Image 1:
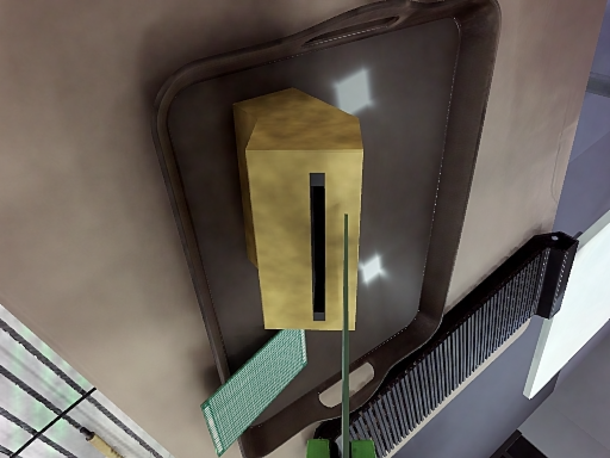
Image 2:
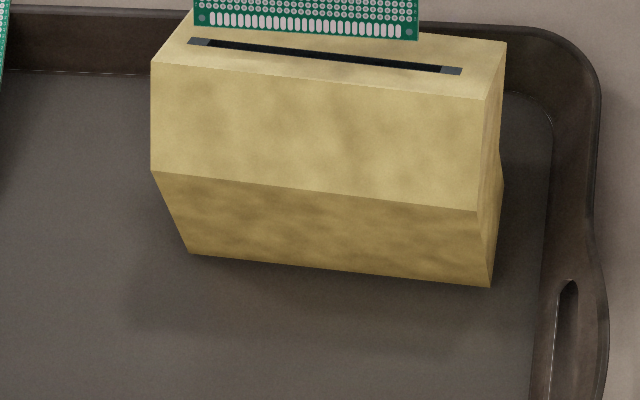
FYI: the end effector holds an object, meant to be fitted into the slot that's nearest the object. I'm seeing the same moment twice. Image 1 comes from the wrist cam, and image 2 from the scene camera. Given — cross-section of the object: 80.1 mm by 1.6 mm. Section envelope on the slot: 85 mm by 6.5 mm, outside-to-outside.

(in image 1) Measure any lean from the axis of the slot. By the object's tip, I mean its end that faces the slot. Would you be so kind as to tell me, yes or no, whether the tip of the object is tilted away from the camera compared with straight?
No

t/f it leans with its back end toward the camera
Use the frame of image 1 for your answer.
false

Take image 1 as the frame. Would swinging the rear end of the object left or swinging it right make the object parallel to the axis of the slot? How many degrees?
Right, 1°

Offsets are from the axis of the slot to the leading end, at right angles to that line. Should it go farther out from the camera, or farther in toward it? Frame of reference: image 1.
Farther in toward the camera, 4.1 mm.

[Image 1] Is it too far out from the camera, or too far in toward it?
Too far out from the camera, 4.1 mm.

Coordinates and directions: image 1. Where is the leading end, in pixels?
(344, 277)

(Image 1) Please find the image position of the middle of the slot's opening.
(318, 255)

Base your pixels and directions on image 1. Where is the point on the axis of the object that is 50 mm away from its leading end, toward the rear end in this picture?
(344, 355)

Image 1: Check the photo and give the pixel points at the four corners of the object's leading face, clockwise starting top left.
(344, 213), (347, 213), (345, 329), (342, 329)

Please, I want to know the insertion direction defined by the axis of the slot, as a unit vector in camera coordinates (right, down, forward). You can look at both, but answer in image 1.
[0.05, -0.55, 0.83]

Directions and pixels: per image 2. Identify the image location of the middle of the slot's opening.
(323, 55)

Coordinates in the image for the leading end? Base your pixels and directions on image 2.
(305, 33)

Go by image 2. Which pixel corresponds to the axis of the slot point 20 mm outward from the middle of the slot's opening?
(325, 3)

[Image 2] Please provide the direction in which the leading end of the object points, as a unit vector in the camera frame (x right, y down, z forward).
[0.00, 0.91, 0.40]

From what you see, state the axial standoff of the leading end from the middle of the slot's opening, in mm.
13.5 mm

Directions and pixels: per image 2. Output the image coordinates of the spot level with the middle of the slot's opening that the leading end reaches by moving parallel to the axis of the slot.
(303, 69)

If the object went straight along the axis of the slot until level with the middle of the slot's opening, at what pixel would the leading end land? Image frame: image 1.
(344, 261)

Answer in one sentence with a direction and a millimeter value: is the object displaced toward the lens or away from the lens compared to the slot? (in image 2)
It is displaced 13.1 mm toward the lens.

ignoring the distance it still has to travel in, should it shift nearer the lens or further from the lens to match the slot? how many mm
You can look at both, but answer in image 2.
further from the lens, 13.1 mm

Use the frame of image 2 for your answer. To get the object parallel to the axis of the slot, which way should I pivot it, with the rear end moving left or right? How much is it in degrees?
Right, 2°

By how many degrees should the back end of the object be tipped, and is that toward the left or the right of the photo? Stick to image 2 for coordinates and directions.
2°, toward the right.
